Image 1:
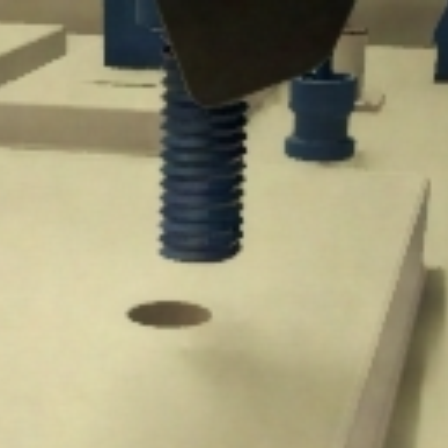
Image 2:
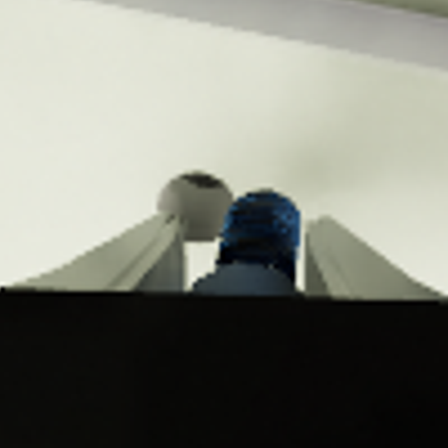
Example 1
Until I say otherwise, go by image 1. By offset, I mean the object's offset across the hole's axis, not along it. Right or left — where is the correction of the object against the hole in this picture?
Left

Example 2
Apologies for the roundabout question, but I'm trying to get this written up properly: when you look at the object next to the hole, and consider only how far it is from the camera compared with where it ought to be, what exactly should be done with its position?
Move it farther from the camera
